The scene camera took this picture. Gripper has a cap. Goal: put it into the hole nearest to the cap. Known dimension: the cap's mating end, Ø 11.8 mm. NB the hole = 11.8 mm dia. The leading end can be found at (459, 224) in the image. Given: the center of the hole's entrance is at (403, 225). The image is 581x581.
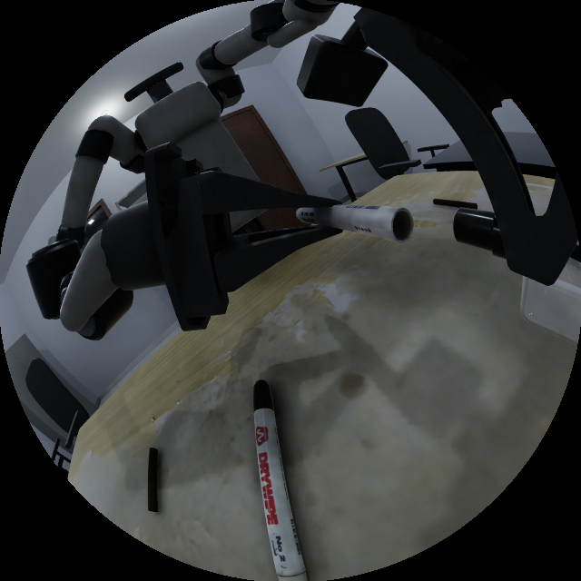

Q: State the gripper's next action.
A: Move the cap 4.3 mm down in the image and 5.2 mm closer to the camera. Then guide it straight in.
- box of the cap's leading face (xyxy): [452, 207, 466, 242]
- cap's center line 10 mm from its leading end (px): (485, 230)
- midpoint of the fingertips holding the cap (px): (532, 273)
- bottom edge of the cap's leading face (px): (458, 242)
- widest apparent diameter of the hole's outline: 31 px
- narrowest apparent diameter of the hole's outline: 19 px
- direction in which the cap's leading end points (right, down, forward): [-0.30, -0.34, 0.89]
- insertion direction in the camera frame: [-0.31, -0.37, 0.88]
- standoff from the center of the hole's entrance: 22.1 mm
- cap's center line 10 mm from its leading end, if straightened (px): (485, 231)
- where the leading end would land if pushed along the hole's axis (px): (412, 216)
